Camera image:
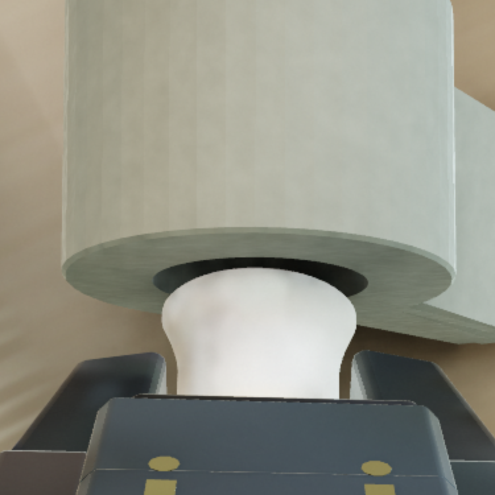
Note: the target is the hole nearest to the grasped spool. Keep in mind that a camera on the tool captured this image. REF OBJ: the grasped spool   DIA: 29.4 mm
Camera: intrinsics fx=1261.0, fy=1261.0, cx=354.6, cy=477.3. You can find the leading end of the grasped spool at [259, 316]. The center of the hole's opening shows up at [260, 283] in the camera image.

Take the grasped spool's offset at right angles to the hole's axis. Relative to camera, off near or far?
Far
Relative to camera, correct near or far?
Near
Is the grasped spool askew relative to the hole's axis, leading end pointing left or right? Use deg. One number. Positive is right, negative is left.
1
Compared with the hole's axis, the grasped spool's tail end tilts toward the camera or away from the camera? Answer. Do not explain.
toward
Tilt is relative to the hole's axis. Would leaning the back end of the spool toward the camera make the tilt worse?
Yes
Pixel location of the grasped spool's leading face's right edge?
[355, 318]
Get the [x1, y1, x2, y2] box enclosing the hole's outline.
[152, 257, 368, 306]
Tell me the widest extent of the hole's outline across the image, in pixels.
215 px
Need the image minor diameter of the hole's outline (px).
49 px
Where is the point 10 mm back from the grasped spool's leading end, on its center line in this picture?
[258, 375]
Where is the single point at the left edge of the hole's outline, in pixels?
[152, 282]
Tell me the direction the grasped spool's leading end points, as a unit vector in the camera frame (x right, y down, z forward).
[-0.02, -0.93, 0.37]
